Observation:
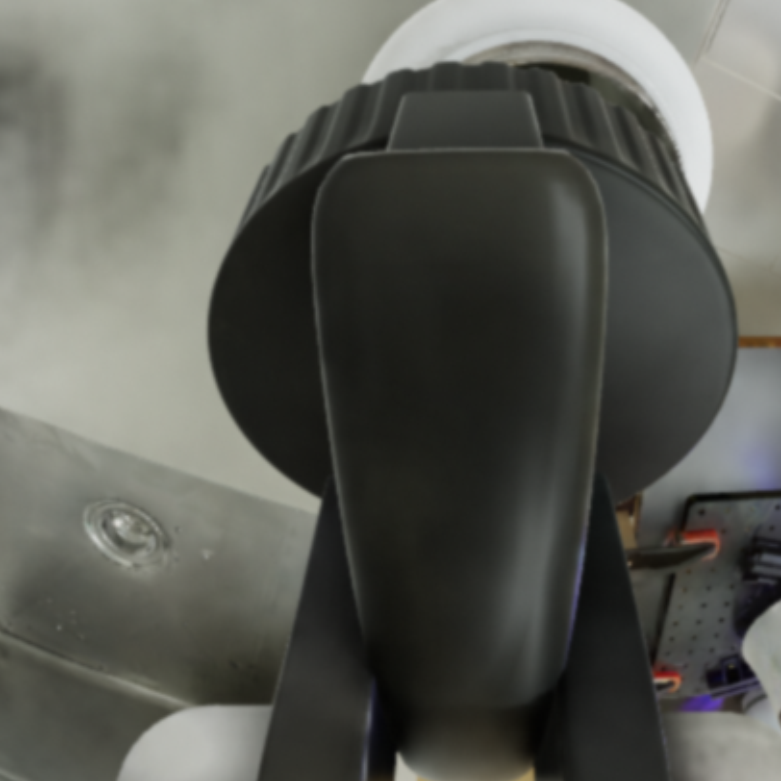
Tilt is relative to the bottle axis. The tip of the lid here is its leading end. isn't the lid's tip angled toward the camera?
yes
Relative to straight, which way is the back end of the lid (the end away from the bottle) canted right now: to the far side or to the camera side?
Far side
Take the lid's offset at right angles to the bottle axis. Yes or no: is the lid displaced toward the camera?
No
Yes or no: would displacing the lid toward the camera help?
Yes
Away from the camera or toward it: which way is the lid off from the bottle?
away
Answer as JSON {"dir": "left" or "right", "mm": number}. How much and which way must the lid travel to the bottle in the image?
{"dir": "right", "mm": 13.3}
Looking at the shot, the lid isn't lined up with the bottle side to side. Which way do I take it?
Right
